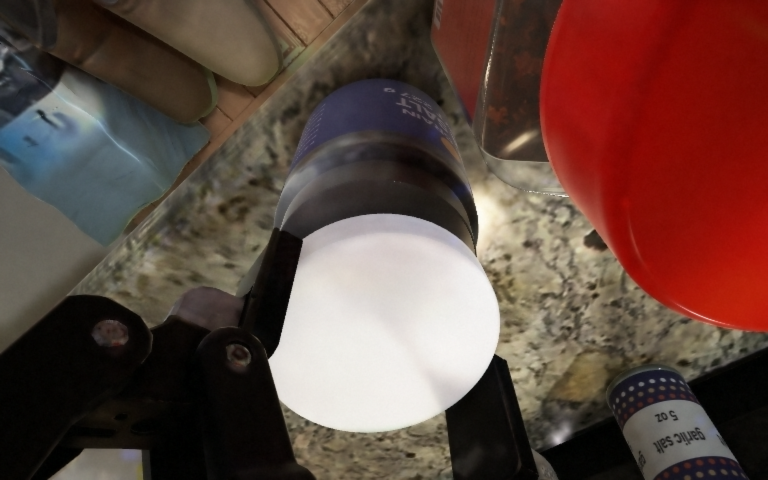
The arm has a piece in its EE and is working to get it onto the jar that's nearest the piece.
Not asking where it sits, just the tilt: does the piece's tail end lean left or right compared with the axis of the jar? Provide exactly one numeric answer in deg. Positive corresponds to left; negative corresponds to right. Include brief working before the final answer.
Leading end at (376, 319)
10 mm back along its center line: (380, 341)
If it were straight, that would be at (377, 345)
The difference has a component of 3.2 px right
At about 3.76 px/mm, that's 3.2 / 3.76 = 0.9 mm
Its tail end leans asin(0.9 / 10) = 5° that way, so its leading end points left
So: -5

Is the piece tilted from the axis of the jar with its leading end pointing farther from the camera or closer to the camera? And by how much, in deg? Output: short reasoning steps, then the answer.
If it were straight, the piece would be seen about 44° from end-on
It's seen about 36° from end-on
Its tail end leans 44 - 36 = 8° closer to the camera, so its leading end points farther from the camera
So: farther, 8°

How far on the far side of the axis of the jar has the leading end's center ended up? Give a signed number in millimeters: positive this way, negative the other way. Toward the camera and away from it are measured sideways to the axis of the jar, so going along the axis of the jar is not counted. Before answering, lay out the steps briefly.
Leading end at (376, 319), jar at (375, 270)
Gap along the axis ≈ 8.7 mm
Pushed straight on, it lands at (376, 299)
Its miss has a component of 28.5 px farther from the camera
Scale that way ≈ 2.63 px/mm
Offset = 28.5 / 2.63 = 10.8 mm
So: +10.8
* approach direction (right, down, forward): [-0.02, -0.57, 0.82]
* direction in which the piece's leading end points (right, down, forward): [-0.10, -0.44, 0.89]
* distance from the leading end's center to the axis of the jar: 10.9 mm
